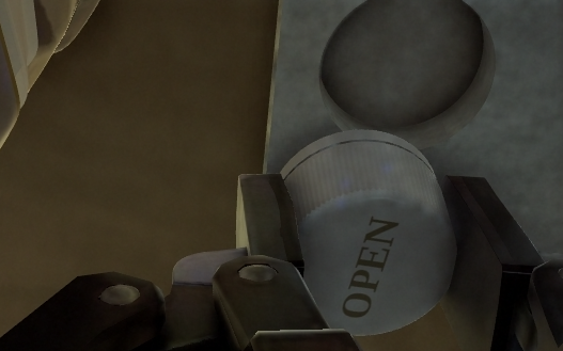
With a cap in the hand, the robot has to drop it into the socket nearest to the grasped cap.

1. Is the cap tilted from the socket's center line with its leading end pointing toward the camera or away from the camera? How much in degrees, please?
5° toward

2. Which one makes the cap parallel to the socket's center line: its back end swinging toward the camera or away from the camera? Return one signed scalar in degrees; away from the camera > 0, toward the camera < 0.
-5

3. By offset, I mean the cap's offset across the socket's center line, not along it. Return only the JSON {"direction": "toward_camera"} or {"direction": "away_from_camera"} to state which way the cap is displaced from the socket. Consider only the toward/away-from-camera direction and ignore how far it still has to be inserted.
{"direction": "away_from_camera"}

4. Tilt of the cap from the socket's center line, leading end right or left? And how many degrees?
4° left
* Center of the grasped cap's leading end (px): (352, 205)
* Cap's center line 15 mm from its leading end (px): (364, 248)
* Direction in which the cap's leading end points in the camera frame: [0.04, -0.55, 0.84]
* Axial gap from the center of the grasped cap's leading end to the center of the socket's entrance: 14 mm
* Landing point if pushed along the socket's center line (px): (348, 174)
